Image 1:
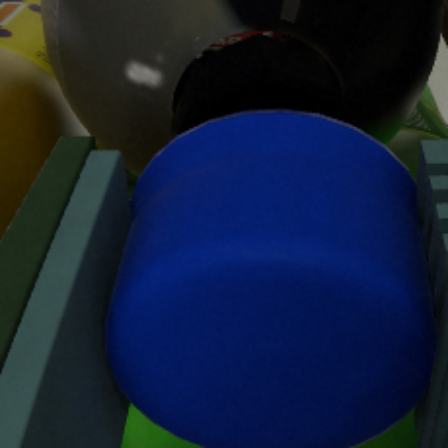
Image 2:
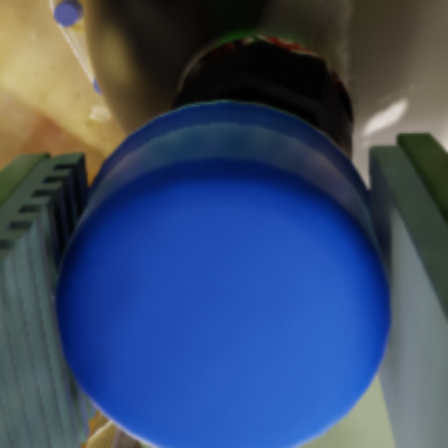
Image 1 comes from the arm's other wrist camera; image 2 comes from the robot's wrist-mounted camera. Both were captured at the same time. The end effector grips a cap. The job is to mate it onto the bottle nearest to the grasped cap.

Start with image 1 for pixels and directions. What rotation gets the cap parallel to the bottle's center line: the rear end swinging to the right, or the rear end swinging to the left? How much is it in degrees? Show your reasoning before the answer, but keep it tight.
Leading end at (277, 239)
10 mm back along its center line: (273, 307)
If it were straight, that would be at (285, 295)
The difference has a component of 13.9 px to the left
At about 10.71 px/mm, that's 13.9 / 10.71 = 1.3 mm
Its rear end leans asin(1.3 / 10) = 7° that way, so its leading end points to the right
Answer: 7° right
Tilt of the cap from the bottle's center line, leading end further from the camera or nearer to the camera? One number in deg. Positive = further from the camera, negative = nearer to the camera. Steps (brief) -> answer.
If it were straight, the cap would be seen about 32° from end-on
It's seen about 40° from end-on
Its rear end leans 40 - 32 = 8° further from the camera, so its leading end points nearer to the camera
Answer: -8
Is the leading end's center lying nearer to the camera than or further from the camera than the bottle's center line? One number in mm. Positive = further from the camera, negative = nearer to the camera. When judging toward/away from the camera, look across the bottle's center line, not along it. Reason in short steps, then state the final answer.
Image 1: leading end at (277, 239), bottle at (265, 160)
Image 2: leading end at (228, 248), bottle at (249, 170)
Let g be the gap along the axis, d the offset away from image 1's camera, and s the offset to the right in image 1
s ≈ -0.1 mm
In image 1 it looks 8.3 mm out along the axis: 0.44 g + 0.9 d = 8.3
In image 2 it looks 8.5 mm out along the axis: 0.44 g - 0.82 d + 0.36 s = 8.5
Solving: g = 19.1 mm, d = -0.1 mm
Answer: -0.1
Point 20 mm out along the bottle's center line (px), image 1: (278, 244)
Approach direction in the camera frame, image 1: [-0.08, -0.39, 0.92]
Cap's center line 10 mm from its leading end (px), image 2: (224, 289)
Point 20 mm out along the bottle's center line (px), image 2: (226, 252)
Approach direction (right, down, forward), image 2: [0.09, -0.46, 0.88]
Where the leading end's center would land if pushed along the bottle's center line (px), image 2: (250, 170)
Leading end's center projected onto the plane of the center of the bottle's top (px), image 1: (265, 160)
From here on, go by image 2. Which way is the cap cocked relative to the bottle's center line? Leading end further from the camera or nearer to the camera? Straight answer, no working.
Further
